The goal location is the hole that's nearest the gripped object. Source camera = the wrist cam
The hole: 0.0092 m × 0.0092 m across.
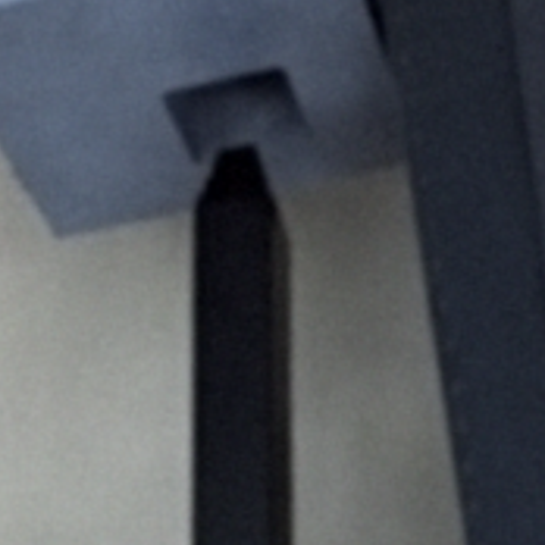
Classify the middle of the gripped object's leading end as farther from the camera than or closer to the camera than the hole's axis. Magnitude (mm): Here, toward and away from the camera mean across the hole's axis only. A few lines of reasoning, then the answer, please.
Leading end at [240, 156], hole at [237, 116]
Gap along the axis ≈ 1.6 mm
Pushed straight in, it lands at [239, 136]
Its miss has a component of 19.9 px farther from the camera
Scale that way ≈ 8.25 px/mm
Offset = 19.9 / 8.25 = 2.4 mm
Answer: 2.4 mm farther
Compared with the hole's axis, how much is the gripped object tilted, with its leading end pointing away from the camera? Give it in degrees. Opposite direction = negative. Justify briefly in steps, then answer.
If it were straight, the gripped object would be seen about 57° from end-on
It's seen about 51° from end-on
Its rear end leans 57 - 51 = 6° closer to the camera, so its leading end points farther from the camera
Answer: 6
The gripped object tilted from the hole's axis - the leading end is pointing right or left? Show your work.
Leading end at [240, 156]
30 mm back along its center line: [242, 518]
If it were straight, that would be at [271, 538]
The difference has a component of 26.9 px left
At about 14.17 px/mm, that's 26.9 / 14.17 = 1.9 mm
Its rear end leans asin(1.9 / 30) = 4° that way, so its leading end points right
Answer: Right
